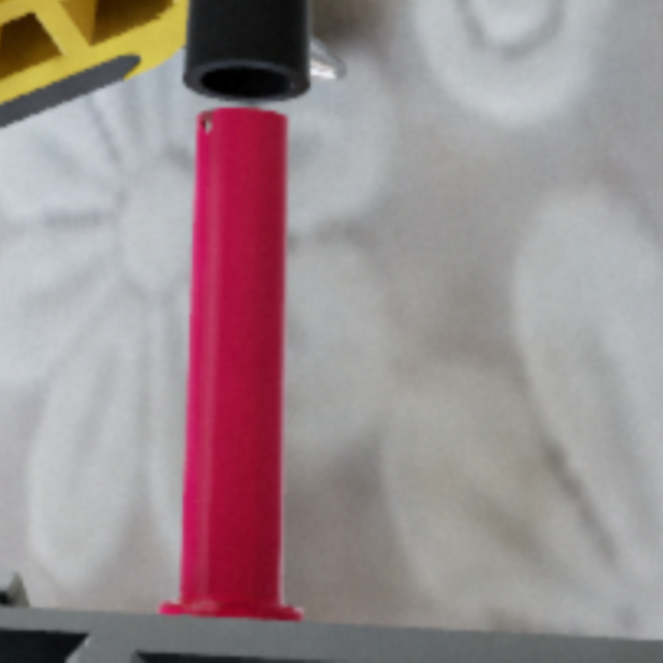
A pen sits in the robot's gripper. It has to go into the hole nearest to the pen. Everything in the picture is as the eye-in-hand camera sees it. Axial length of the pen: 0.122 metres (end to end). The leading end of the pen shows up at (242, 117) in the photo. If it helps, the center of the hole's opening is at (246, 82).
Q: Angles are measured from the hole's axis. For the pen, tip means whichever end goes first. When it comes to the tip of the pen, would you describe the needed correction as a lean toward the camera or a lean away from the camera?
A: Away
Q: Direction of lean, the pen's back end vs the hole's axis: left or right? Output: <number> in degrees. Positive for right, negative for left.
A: 1
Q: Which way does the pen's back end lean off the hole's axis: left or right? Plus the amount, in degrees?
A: 1° right
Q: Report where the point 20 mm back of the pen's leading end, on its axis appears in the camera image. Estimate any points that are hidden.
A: (236, 382)
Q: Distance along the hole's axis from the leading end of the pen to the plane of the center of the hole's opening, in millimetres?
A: 3.1 mm
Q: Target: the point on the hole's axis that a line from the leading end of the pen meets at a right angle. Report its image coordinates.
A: (245, 118)
